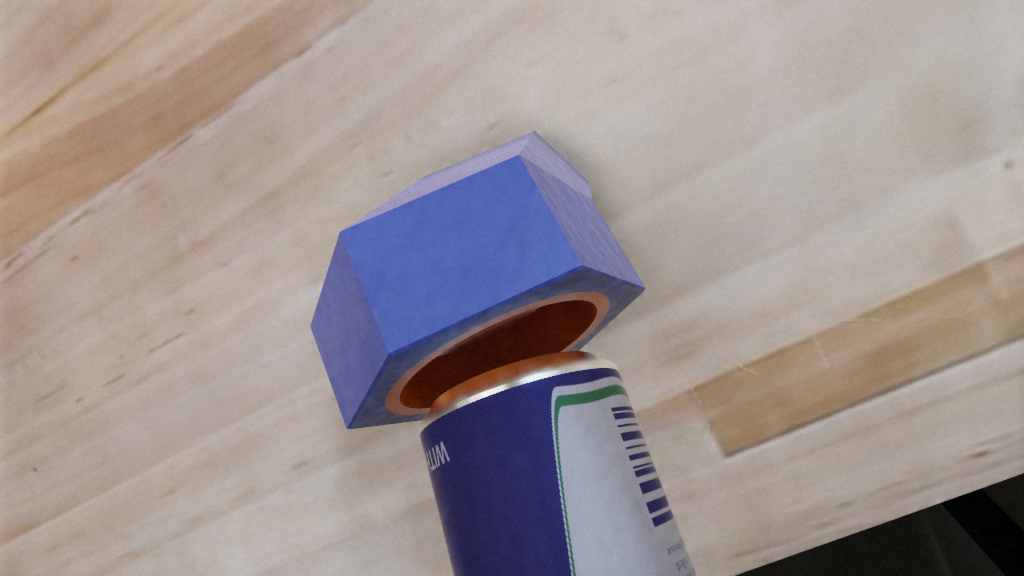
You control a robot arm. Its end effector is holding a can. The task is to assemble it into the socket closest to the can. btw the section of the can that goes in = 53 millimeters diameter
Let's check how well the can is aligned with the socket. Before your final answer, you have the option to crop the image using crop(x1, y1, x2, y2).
crop(270, 96, 750, 576)
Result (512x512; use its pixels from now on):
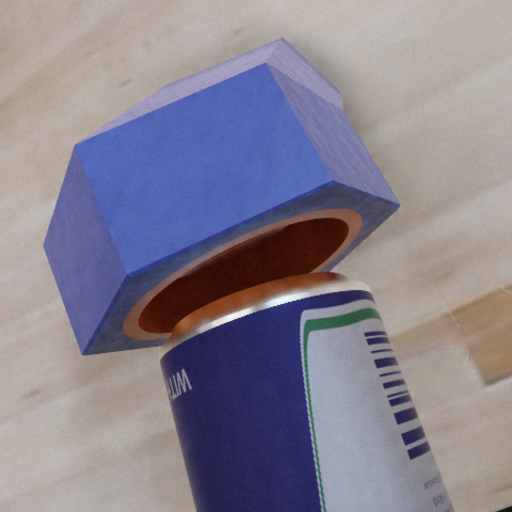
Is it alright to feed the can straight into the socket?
No. Swing the can's tail end 8 deg right, pivoting on its leading end. Shift the can 3.6 mm to the near side. Then guide it straight in.
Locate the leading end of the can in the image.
(260, 306)
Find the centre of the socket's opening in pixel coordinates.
(247, 279)
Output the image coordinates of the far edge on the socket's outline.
(258, 302)
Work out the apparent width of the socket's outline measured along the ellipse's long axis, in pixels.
231 px
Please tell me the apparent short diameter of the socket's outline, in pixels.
62 px
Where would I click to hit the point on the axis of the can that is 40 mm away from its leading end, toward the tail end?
(312, 476)
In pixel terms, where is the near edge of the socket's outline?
(231, 247)
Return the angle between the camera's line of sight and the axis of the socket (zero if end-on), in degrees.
75 deg
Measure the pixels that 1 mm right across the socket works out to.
4.1
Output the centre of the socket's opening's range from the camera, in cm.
15.6 cm
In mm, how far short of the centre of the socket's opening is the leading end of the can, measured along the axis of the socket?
6.5 mm
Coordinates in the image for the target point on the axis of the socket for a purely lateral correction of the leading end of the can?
(258, 303)
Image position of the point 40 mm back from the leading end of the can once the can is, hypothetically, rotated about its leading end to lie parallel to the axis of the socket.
(336, 466)
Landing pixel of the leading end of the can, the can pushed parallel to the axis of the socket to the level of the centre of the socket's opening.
(249, 282)
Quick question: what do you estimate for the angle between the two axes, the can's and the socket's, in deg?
8 deg
